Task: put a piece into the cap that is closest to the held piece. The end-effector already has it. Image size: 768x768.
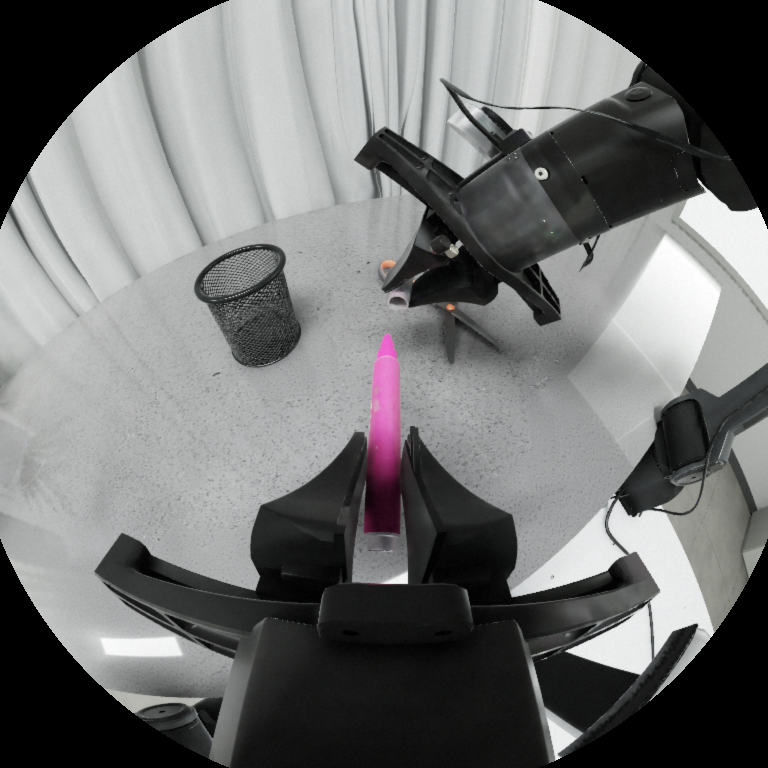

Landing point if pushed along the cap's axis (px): (395, 298)
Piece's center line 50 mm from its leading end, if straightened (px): (371, 405)
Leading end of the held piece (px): (387, 334)
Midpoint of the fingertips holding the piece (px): (384, 447)
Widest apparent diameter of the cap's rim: 18 px
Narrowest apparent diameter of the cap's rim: 13 px
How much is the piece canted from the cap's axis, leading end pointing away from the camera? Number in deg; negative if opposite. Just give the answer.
8
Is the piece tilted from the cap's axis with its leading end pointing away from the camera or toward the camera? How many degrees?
Away, 8 degrees
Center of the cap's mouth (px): (397, 303)
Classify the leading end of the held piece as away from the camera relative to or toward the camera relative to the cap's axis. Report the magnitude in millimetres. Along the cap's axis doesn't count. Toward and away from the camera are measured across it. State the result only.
Toward, 4.0 mm
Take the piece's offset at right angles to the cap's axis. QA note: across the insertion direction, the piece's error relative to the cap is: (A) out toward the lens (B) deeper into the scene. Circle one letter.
A
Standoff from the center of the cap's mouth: 33.8 mm
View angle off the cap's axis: 43 degrees
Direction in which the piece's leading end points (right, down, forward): [0.03, -0.80, 0.61]
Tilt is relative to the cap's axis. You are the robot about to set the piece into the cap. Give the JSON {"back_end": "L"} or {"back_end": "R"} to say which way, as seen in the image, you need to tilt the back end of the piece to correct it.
{"back_end": "L"}
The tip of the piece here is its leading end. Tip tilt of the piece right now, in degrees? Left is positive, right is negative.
+8°
